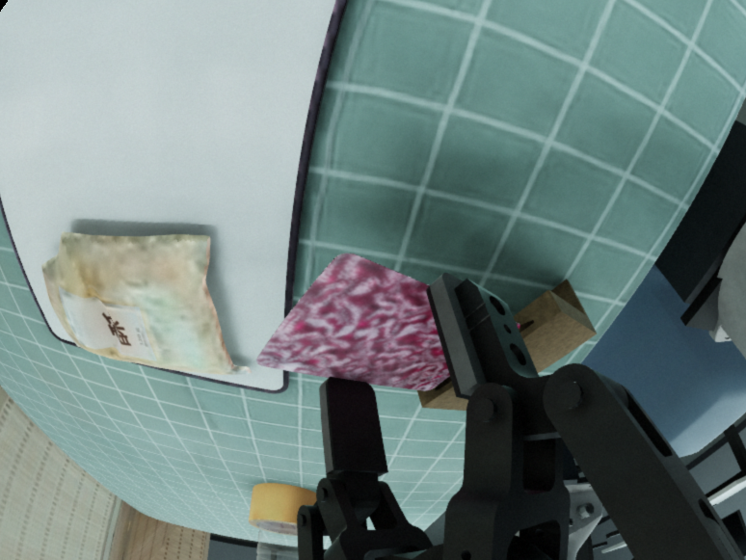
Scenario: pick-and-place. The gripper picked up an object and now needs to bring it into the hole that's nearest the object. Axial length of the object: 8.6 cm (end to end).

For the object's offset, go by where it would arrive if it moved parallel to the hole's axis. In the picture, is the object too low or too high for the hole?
It's too low in the picture.
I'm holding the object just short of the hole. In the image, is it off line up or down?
down
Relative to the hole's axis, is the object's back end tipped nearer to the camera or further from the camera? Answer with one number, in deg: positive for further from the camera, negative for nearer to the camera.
-0.6
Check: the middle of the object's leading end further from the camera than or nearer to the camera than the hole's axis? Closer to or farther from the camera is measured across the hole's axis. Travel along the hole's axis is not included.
nearer
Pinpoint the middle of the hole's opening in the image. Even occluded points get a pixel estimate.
(479, 355)
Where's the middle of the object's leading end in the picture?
(472, 360)
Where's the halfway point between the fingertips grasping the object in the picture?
(395, 350)
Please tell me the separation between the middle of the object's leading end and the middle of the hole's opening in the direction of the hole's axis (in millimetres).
6.2
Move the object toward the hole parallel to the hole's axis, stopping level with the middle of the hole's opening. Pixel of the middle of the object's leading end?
(480, 362)
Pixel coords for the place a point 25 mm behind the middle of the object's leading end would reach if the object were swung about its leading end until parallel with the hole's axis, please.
(433, 351)
